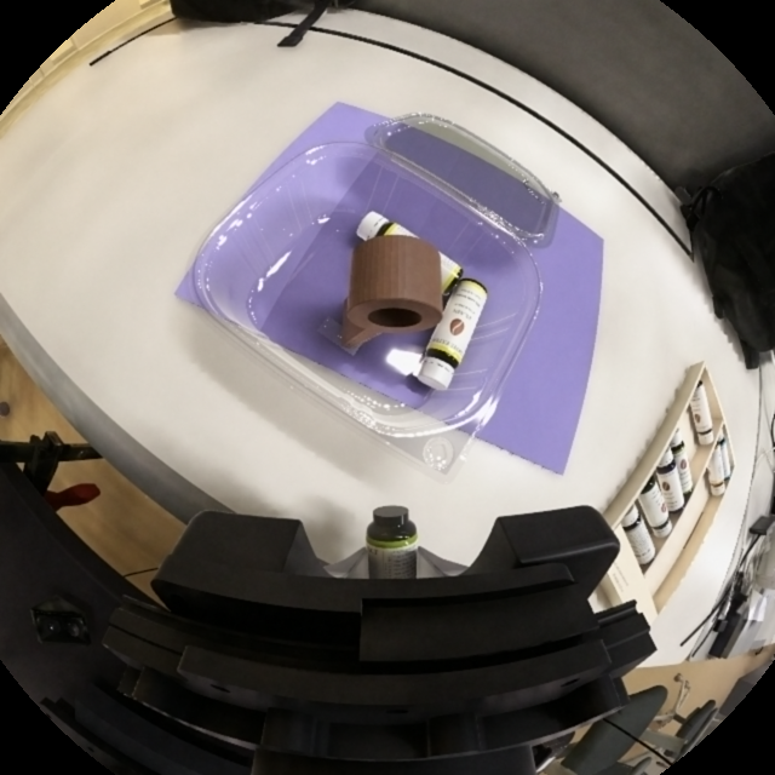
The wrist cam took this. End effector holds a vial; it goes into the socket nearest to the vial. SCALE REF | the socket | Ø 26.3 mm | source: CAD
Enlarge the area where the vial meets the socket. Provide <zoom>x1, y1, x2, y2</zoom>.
<zoom>160, 280, 570, 690</zoom>
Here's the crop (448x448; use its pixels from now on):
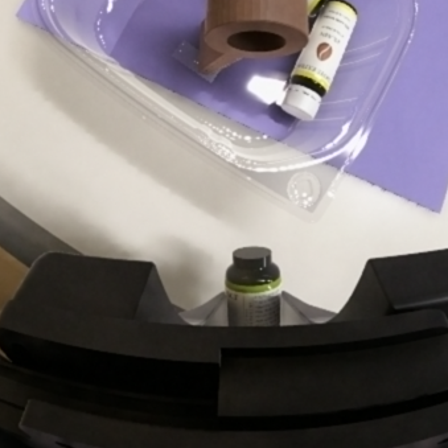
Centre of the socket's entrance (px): (256, 42)
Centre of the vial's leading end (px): (252, 252)
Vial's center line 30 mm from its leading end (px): (254, 314)
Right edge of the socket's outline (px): (286, 43)
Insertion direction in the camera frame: [0.03, -0.99, 0.15]
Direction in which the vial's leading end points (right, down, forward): [-0.03, -1.00, 0.05]
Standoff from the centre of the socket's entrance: 90.2 mm
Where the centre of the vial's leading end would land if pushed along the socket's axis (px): (257, 42)
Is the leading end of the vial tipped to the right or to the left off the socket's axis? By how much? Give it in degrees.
Left, 3°
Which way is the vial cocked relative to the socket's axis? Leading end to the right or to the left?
Left
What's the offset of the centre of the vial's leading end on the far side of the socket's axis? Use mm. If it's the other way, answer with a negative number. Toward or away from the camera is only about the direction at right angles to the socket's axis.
-0.3
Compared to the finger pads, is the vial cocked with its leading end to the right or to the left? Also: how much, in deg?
Left, 2°
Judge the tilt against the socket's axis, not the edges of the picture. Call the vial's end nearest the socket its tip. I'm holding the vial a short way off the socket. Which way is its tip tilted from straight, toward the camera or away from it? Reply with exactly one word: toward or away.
toward
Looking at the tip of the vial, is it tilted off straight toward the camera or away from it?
Toward
